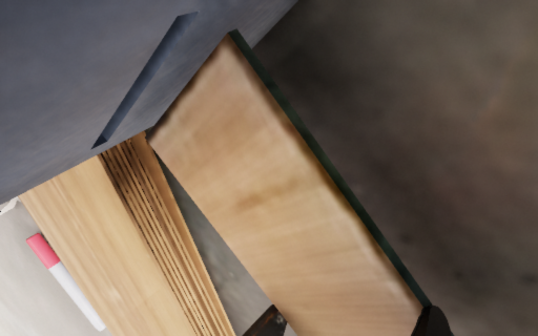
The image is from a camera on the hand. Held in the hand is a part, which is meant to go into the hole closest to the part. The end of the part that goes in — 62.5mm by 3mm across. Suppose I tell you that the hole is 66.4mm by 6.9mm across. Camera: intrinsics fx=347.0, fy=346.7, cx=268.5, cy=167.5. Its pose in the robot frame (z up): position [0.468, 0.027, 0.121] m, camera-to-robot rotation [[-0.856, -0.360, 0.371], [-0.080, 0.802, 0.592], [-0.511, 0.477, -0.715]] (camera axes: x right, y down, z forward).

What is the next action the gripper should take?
Roll the part 8.1° clockwise, as seen from its rear end. Shift the part 10 mm to the left. Then slide it straight in.
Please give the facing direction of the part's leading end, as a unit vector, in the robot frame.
[0.74, -0.67, 0.00]
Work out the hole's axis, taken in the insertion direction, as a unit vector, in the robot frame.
[0.76, -0.65, 0.00]
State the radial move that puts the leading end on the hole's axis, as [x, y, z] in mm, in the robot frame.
[4.2, 4.8, 7.7]
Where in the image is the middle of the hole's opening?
(133, 95)
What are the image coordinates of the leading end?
(179, 95)
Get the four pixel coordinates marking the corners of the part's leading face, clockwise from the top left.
(226, 31), (236, 27), (151, 133), (144, 137)
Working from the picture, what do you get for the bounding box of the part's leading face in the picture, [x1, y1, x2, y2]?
[144, 27, 236, 137]
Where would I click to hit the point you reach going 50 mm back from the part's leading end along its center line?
(282, 234)
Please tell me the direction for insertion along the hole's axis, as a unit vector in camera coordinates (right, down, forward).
[-0.60, -0.80, -0.11]
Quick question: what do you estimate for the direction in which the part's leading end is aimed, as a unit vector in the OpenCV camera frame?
[-0.58, -0.80, -0.12]
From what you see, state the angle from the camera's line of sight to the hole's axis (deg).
74.4°
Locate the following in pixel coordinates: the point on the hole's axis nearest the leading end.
(149, 116)
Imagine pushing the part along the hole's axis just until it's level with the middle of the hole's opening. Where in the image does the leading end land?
(163, 74)
